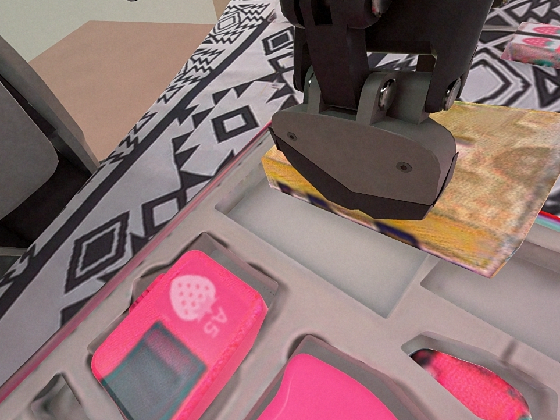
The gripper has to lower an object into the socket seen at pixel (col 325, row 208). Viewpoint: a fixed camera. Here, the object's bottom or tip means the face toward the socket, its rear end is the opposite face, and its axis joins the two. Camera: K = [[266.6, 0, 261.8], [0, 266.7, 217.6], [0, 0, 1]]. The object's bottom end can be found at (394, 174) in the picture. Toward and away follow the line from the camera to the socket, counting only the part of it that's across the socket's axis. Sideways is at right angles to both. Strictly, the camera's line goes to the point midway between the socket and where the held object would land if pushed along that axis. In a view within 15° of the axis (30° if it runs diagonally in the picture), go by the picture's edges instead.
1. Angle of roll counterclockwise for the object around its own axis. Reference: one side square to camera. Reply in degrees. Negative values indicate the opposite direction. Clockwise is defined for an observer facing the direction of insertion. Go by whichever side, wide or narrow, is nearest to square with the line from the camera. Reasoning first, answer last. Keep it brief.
Across its bottom, its midline runs from (305, 149) to (536, 215)
Square to the camera, that would run from (292, 168) to (539, 184)
So it's rolled about 18° clockwise
So: -18

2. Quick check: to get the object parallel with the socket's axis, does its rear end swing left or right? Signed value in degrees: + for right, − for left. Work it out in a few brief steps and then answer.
Bottom at (394, 174)
10 mm back along its center line: (396, 161)
If it were straight, that would be at (399, 162)
The difference has a component of 2.8 px left
At about 2.07 px/mm, that's 2.8 / 2.07 = 1.4 mm
Its rear end leans asin(1.4 / 10) = 8° that way, so its bottom points right
So: 8

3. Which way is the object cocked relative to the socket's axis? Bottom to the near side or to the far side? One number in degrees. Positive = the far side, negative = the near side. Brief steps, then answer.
If it were straight, the object would be seen about 43° from end-on
It's seen about 46° from end-on
Its rear end leans 46 - 43 = 3° to the far side, so its bottom points to the near side
So: -3

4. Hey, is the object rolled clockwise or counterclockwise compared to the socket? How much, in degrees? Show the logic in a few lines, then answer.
Across its bottom, its midline runs from (305, 149) to (536, 215)
Matched to the socket, that would run from (305, 149) to (536, 215)
So it's rolled about 0°
So: 0 degrees

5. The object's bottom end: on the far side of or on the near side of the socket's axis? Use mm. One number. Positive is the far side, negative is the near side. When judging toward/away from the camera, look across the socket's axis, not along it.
14.7

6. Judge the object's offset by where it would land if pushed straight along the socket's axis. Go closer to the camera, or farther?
Closer.
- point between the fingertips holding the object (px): (396, 153)
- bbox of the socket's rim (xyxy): [212, 136, 459, 327]
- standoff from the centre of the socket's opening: 24.6 mm
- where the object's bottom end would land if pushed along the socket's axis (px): (384, 200)
